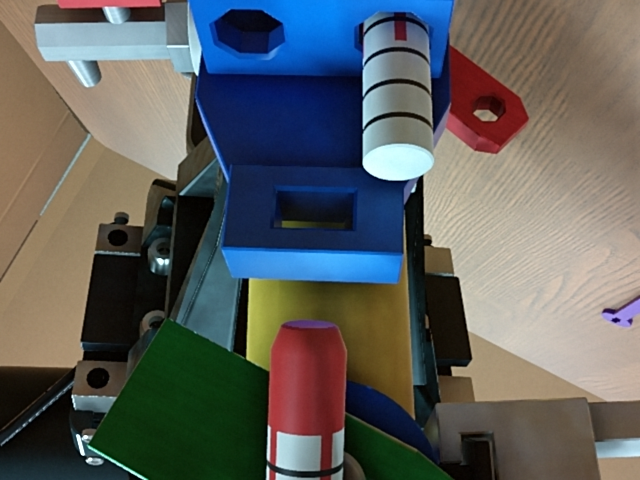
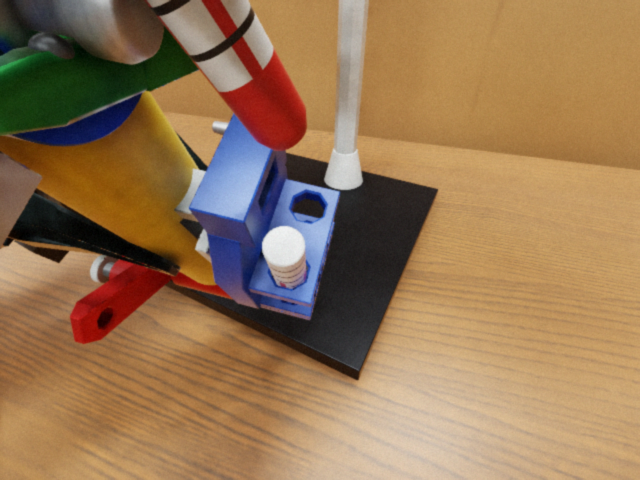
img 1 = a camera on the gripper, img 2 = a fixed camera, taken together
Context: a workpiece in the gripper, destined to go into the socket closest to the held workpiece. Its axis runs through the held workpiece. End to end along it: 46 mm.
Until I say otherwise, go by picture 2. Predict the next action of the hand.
Tilt the workpiece's tail end 24 deg right and 10 deg toward the camera, pivoting on its leading end. Shift the workpiece 3.4 mm right and 9.4 mm away from the camera. Then guide it straight in.
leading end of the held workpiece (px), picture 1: (309,324)
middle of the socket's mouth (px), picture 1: (249,34)
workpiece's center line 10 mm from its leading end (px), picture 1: (306,408)
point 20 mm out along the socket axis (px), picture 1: (239,160)
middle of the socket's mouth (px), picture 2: (308,206)
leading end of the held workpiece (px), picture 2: (288,135)
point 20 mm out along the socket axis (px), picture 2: (307,166)
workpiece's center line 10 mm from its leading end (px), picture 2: (251,79)
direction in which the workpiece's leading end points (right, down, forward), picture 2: [0.40, 0.45, 0.80]
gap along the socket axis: 41.8 mm
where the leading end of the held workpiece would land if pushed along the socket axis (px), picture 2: (298,236)
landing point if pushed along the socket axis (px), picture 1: (321,36)

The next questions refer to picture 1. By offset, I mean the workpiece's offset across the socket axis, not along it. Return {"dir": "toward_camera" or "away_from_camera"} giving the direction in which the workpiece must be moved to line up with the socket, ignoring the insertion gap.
{"dir": "away_from_camera"}

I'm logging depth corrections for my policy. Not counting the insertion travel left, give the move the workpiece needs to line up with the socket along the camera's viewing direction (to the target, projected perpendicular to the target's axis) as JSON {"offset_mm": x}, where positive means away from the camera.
{"offset_mm": 0.8}
